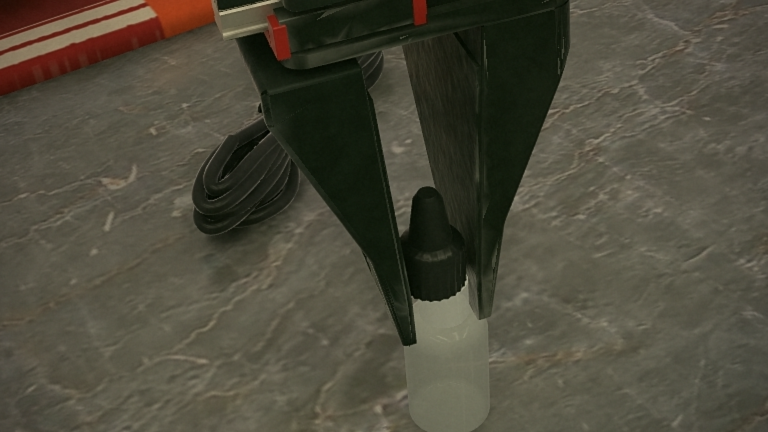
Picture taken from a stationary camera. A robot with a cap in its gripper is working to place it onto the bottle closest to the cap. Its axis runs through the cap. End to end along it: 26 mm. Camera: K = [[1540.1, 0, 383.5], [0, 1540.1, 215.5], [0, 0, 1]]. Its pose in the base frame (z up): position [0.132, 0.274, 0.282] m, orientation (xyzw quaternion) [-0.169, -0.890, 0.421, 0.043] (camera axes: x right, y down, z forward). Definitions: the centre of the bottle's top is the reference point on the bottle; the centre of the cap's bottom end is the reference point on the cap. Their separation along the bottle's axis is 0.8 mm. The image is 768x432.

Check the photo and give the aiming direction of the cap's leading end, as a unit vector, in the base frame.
[0.00, 0.02, -1.00]
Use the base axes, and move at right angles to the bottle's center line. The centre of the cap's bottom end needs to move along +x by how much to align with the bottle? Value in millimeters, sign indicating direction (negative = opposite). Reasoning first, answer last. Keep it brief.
Move right ≈ 2.1 mm, along [-0.95, 0.33, 0.00]
Move farther from the camera ≈ 0.6 mm, along [-0.33, -0.95, 0.00]
x: 2.1 × -0.95 + 0.6 × -0.33 = -2.2 mm
Answer: -2.2
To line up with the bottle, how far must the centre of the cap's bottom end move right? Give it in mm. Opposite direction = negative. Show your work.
Leading end at (433, 279), bottle at (442, 280)
Gap along the axis ≈ 0.8 mm
Pushed straight on, it lands at (433, 282)
Its miss has a component of 9.1 px left
Scale that way ≈ 4.37 px/mm
Offset = 9.1 / 4.37 = 2.1 mm
Answer: 2.1
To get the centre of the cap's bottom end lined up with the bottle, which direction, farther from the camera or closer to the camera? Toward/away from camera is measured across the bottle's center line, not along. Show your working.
Leading end at (433, 279), bottle at (442, 280)
Gap along the axis ≈ 0.8 mm
Pushed straight on, it lands at (433, 282)
Its miss has a component of 1.8 px closer to the camera
Scale that way ≈ 2.95 px/mm
Offset = 1.8 / 2.95 = 0.6 mm
Answer: Farther
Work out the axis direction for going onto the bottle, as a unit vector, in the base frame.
[0.00, 0.00, -1.00]
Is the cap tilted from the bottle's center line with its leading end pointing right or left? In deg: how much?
1° right
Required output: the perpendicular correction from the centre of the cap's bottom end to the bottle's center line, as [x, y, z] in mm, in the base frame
[-2.2, 0.1, 0.0]
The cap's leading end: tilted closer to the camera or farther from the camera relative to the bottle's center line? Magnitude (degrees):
1° closer
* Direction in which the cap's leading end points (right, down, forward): [0.07, 0.77, 0.63]
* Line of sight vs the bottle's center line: 48°
